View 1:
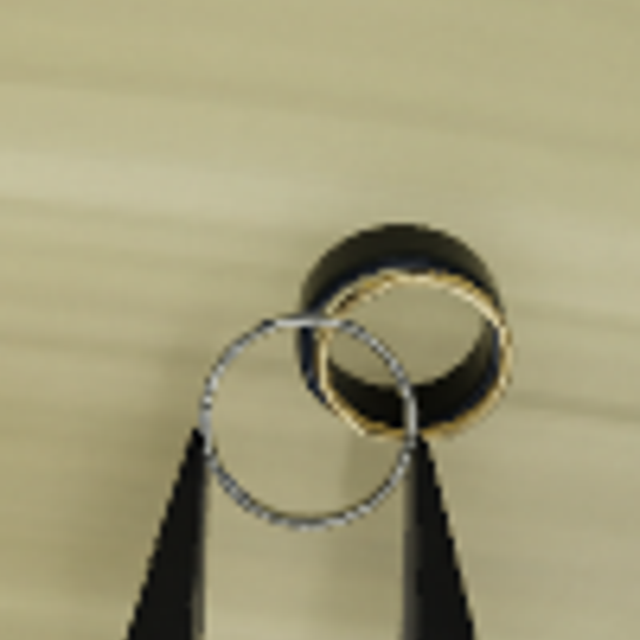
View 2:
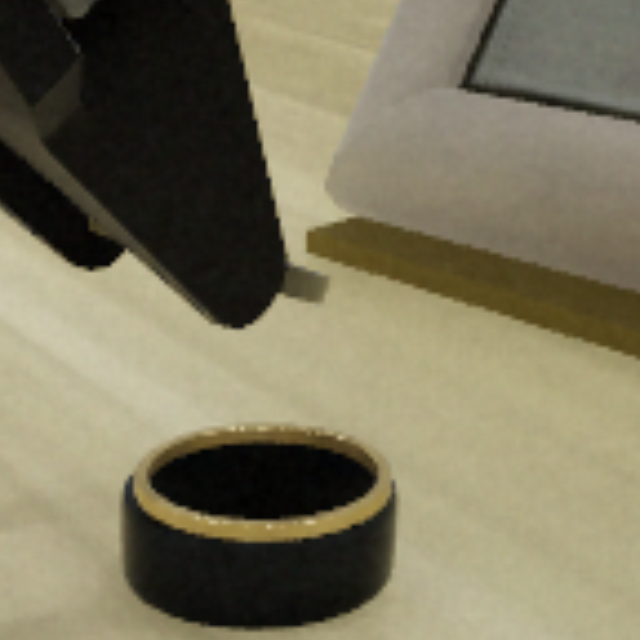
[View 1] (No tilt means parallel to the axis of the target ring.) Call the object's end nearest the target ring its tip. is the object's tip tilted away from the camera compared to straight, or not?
yes
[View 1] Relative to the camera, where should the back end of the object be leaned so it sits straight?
Away from the camera
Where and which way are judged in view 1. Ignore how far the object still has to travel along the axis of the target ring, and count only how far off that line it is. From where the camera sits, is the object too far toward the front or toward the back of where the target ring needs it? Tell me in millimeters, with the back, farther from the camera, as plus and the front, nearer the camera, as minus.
-3.5 mm
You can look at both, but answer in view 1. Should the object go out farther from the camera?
Yes
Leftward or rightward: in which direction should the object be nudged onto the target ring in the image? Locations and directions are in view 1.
Rightward
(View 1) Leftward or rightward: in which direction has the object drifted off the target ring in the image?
Leftward
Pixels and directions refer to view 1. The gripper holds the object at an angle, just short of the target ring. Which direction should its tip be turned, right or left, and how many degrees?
Right, 1.7 degrees
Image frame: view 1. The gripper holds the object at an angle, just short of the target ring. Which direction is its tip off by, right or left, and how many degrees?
Left, 1.7 degrees
